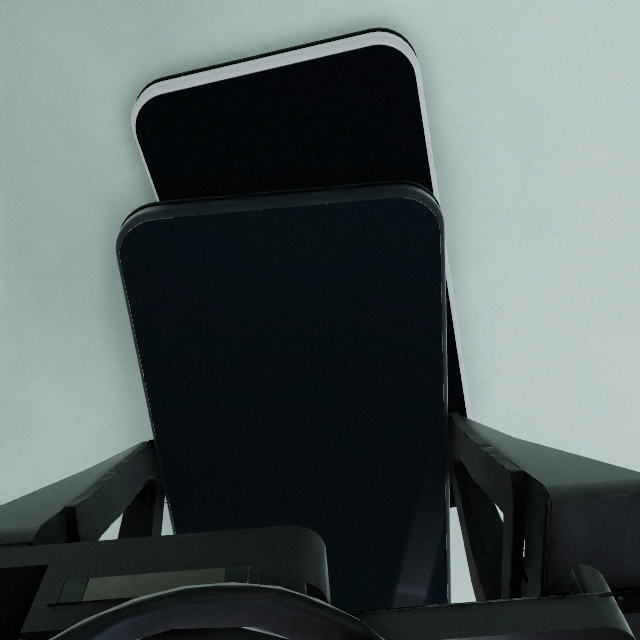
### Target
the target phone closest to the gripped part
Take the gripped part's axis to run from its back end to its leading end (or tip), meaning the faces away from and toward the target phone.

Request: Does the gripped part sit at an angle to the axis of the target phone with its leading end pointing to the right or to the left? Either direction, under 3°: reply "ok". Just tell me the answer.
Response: ok
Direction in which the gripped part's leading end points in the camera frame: [-0.03, -0.40, 0.91]
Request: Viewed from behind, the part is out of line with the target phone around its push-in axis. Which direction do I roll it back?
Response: Counterclockwise
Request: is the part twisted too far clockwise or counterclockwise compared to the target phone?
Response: clockwise
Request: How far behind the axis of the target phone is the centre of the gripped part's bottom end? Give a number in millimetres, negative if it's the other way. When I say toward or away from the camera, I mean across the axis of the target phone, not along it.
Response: +30.1
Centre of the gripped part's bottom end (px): (304, 452)
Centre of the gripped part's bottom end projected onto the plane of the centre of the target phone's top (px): (305, 420)
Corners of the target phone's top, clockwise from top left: (122, 102), (411, 35), (481, 504), (277, 538)
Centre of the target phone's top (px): (331, 336)
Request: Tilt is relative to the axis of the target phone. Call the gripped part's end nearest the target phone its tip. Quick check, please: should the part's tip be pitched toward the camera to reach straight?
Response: Yes
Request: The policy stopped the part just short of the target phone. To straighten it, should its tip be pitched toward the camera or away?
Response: Its tip should be pitched toward the camera.
